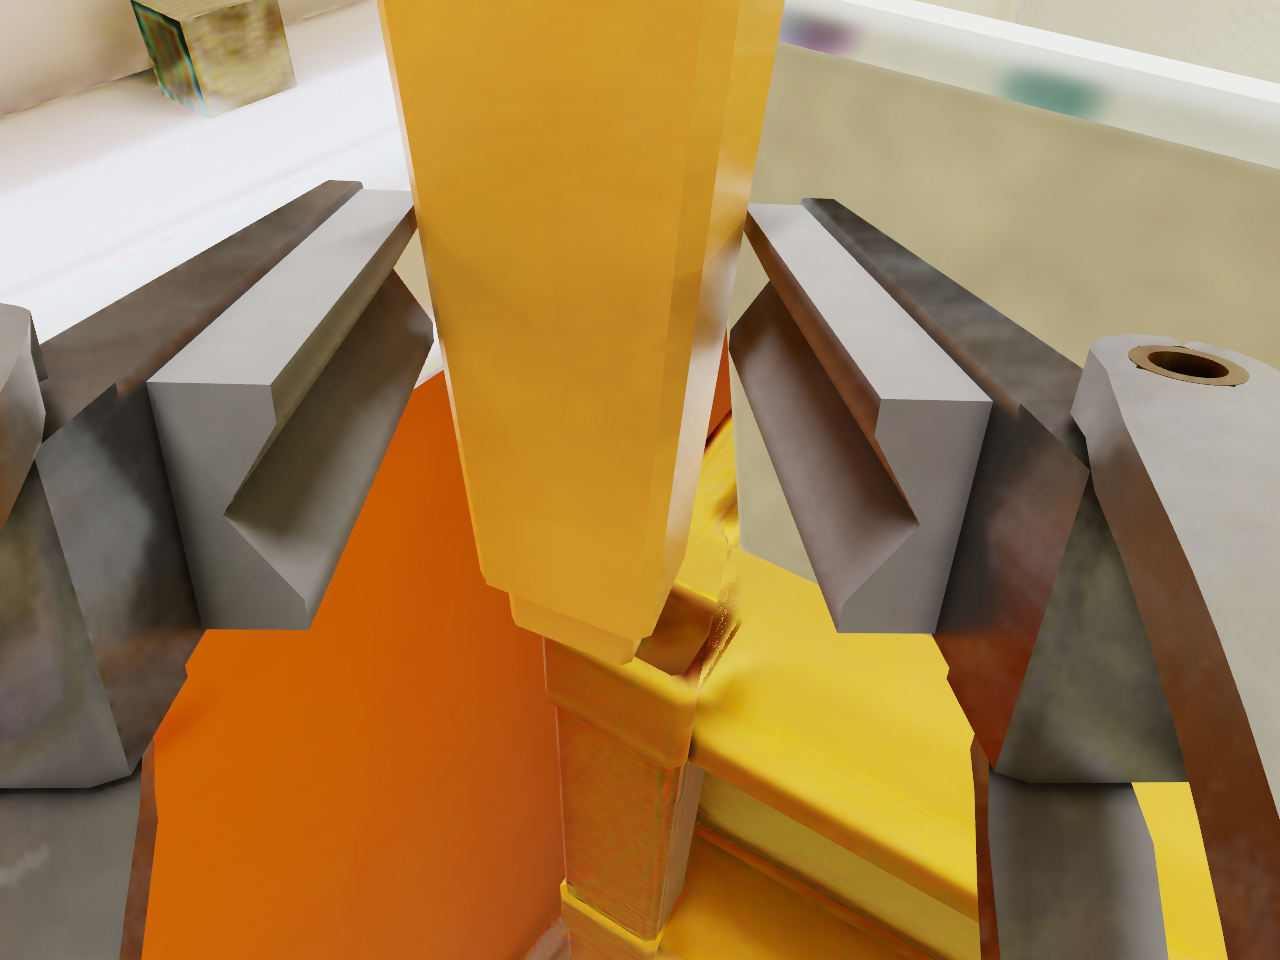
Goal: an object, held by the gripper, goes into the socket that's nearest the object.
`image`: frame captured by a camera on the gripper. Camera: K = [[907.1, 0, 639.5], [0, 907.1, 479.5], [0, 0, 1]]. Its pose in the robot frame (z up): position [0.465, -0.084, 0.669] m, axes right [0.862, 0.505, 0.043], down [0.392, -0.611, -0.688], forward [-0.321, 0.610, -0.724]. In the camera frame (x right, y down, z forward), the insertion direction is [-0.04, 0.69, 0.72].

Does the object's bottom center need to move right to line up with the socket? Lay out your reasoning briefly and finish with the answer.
Bottom at [583, 611], socket at [642, 619]
Gap along the axis ≈ 2.8 mm
Pushed straight in, it lands at [583, 619]
Its miss has a component of 58.2 px left
Scale that way ≈ 4.87 px/mm
Offset = 58.2 / 4.87 = 12.0 mm
Answer: Yes
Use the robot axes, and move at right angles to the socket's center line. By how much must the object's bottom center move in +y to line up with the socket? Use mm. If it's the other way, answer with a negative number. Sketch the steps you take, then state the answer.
Move right ≈ 12.0 mm, along [0.87, 0.50, 0.00]
Move away from the camera ≈ 0.6 mm, along [-0.50, 0.87, 0.00]
y: 12.0 × 0.5 + 0.6 × 0.87 = 6.5 mm
Answer: 6.5
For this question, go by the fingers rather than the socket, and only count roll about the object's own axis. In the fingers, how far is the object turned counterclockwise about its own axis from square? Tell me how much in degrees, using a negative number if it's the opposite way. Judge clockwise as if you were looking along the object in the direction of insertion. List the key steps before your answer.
Across its bottom, its midline runs from [525, 589] to [643, 634]
Square in the fingers, that would run from [519, 611] to [647, 612]
So it's rolled about 23° clockwise
Answer: -23
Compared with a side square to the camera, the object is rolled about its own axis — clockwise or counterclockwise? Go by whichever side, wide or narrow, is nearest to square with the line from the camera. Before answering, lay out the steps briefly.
Across its bottom, its midline runs from [525, 589] to [643, 634]
Square to the camera, that would run from [519, 612] to [647, 611]
So it's rolled about 23° clockwise
Answer: Clockwise
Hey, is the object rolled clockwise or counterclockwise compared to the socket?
Counterclockwise
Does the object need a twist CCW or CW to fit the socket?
It needs a 9° twist CW.
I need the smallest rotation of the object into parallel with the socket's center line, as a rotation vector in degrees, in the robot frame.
[-7, -4, 0]
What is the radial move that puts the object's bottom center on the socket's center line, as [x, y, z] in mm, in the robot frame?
[10.1, 6.4, 0.0]
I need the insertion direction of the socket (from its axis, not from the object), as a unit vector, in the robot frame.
[0.00, 0.00, -1.00]
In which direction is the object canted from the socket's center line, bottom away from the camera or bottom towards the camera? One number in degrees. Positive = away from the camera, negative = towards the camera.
8
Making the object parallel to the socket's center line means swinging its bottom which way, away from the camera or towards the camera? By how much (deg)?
8° towards
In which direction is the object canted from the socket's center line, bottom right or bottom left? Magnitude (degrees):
1° left
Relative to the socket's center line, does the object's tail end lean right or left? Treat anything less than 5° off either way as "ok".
ok
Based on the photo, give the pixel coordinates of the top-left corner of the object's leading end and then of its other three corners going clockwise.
[542, 558], [657, 601], [628, 669], [508, 622]
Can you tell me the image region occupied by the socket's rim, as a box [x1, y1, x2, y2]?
[563, 563, 719, 681]
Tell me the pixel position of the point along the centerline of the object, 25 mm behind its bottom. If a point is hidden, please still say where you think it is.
[584, 548]
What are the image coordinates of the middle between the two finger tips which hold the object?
[584, 271]
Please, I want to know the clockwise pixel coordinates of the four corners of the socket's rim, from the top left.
[607, 563], [719, 619], [680, 681], [563, 620]
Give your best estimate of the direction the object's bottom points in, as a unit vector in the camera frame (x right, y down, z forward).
[-0.05, 0.58, 0.81]
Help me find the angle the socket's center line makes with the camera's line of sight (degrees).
35
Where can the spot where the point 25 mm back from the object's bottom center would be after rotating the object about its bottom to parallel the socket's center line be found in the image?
[583, 532]
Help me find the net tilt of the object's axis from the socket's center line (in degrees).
8
